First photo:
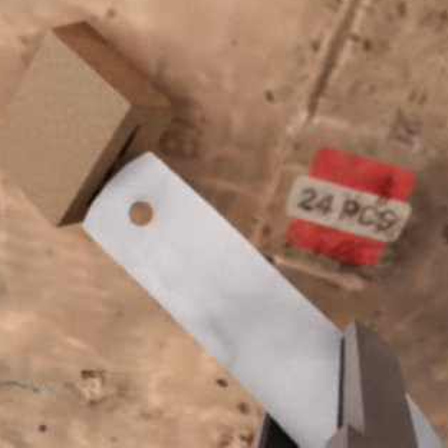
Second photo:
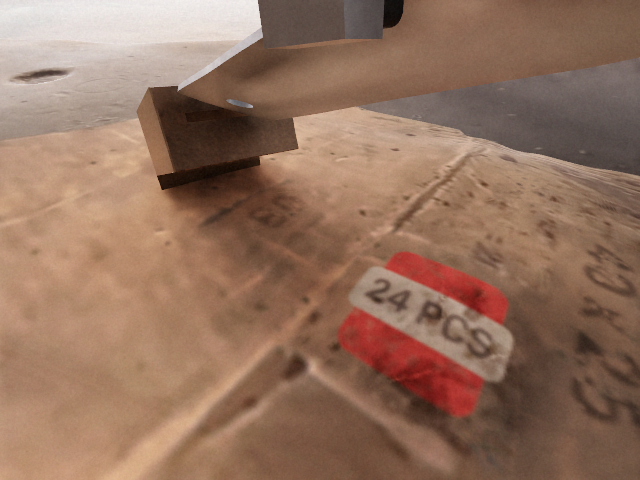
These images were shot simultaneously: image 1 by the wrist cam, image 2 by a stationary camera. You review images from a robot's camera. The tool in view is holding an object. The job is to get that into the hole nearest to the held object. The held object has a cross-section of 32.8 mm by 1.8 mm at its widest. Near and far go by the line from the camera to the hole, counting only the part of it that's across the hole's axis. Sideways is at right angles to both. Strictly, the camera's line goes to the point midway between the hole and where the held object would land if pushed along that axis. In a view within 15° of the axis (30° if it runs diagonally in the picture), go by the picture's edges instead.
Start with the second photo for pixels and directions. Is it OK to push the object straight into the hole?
Not yet. Swing the object's tail end 4 degrees up in the image and 4 degrees away from the camera, pivoting on its leading end. Roll it 21 degrees counterclockwise, as seen from its tail end. Shift the object 0.003 m down in the image and 0.003 m away from the camera. Then push it straight in.
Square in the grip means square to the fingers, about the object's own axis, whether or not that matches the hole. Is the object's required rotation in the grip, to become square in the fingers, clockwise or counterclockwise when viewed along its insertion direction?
Counterclockwise
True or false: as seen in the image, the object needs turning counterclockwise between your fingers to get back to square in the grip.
True
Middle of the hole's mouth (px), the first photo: (113, 166)
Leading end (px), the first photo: (110, 181)
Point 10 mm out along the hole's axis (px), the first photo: (133, 186)
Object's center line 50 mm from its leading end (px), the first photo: (222, 291)
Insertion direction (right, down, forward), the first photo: [-0.70, -0.63, 0.33]
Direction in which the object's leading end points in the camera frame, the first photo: [-0.72, -0.65, 0.24]
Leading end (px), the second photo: (226, 106)
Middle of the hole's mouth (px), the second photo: (234, 112)
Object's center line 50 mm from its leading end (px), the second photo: (297, 82)
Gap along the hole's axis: 0.003 m
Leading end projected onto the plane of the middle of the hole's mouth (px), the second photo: (223, 108)
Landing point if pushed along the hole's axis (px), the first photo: (104, 175)
